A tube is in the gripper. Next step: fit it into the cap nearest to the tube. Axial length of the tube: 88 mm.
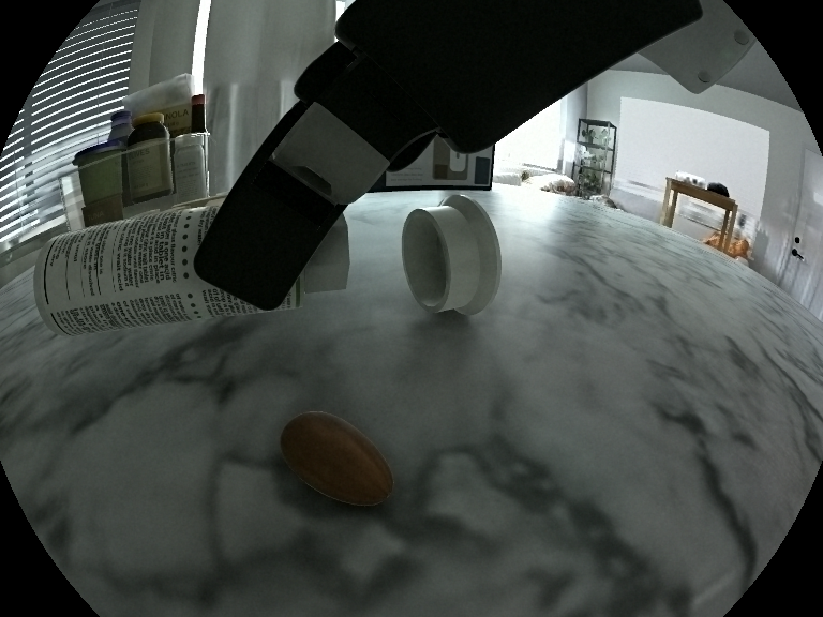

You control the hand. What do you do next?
Tilt the tube's tail end 6.1° down in the image and 2.6° away from the camera, pivoting on its leading end. Shift the tube 6.9 mm down in the image and 9.2 mm towards the camera. Then push it straight in.
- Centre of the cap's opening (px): [422, 261]
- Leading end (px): [339, 249]
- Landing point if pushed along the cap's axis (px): [405, 239]
